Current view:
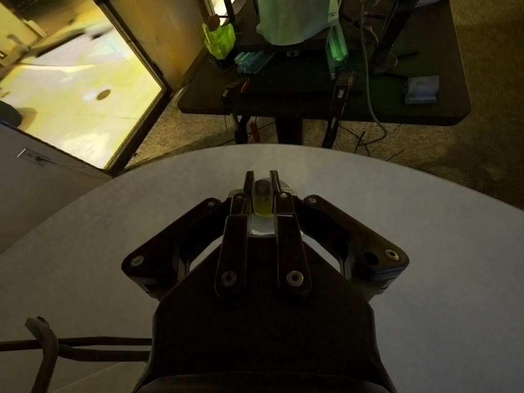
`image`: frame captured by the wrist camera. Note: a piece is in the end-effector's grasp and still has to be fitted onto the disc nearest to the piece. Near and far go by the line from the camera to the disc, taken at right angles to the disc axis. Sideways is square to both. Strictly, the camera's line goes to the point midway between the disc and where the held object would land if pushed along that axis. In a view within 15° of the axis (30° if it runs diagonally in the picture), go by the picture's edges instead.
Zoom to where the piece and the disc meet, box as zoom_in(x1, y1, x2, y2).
zoom_in(210, 140, 310, 240)
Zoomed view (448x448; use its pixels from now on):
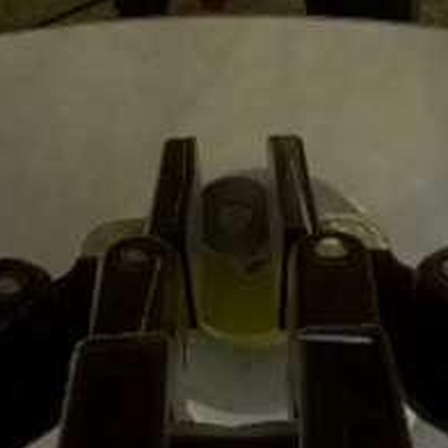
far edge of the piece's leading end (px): [219, 182]
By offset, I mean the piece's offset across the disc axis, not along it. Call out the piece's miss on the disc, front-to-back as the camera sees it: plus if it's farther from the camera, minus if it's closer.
+6.6 mm
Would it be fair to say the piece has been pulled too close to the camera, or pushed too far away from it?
pushed
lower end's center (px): [235, 218]
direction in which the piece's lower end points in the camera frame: [0.02, 0.34, 0.94]
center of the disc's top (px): [249, 257]
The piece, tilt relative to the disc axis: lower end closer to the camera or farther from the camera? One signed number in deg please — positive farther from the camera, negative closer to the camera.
8
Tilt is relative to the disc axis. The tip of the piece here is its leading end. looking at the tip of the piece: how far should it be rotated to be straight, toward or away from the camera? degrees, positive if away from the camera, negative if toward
-8°
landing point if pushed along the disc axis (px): [241, 232]
